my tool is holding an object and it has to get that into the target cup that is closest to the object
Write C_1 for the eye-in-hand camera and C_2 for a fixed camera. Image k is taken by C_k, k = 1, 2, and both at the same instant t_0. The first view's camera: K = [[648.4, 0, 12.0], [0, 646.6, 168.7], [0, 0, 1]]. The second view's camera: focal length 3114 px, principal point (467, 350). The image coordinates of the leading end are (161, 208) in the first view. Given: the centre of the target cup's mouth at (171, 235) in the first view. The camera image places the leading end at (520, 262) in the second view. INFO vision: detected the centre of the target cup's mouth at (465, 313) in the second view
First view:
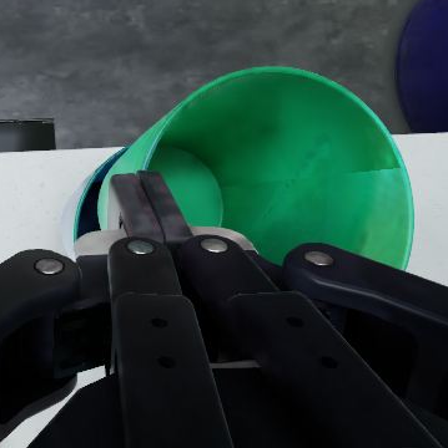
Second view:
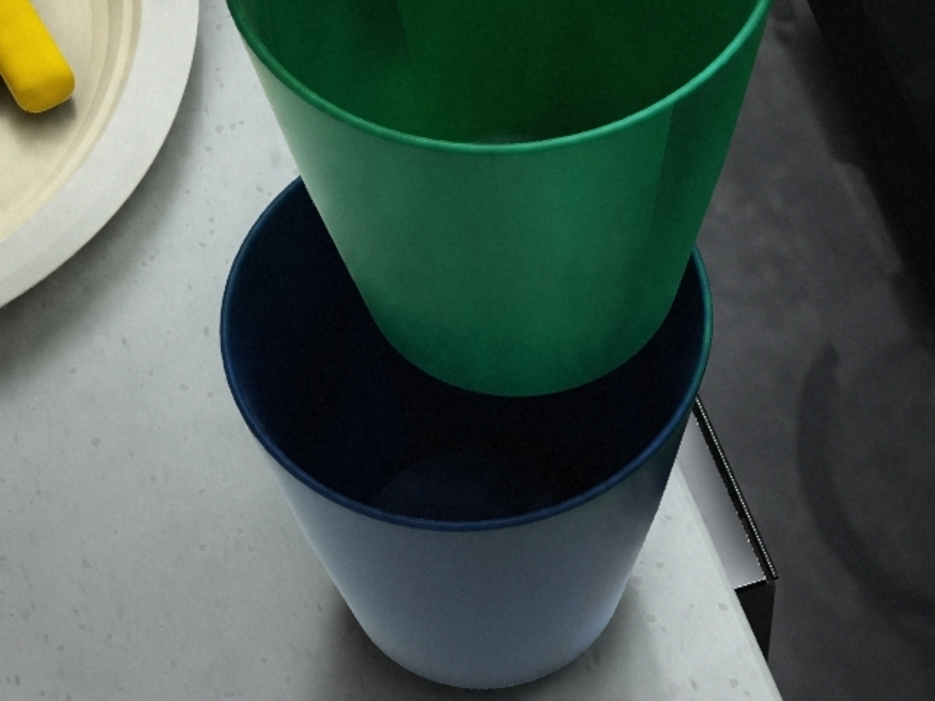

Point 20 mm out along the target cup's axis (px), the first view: (193, 238)
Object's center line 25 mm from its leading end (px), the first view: (188, 210)
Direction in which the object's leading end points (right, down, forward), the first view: [-0.14, 0.04, 0.99]
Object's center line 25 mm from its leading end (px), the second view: (514, 170)
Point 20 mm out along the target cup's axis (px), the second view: (459, 242)
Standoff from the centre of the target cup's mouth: 2.6 mm
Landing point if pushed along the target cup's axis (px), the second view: (520, 271)
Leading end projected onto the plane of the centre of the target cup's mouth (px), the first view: (158, 208)
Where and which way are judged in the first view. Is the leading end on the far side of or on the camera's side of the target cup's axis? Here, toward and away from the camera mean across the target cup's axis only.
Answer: Camera's side
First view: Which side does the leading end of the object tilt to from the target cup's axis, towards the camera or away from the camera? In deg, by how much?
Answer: 0.4 deg away
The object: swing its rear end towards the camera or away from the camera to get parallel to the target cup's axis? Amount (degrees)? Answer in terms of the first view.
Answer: 0.4 deg away
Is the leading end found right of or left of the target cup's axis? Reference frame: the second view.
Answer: Right
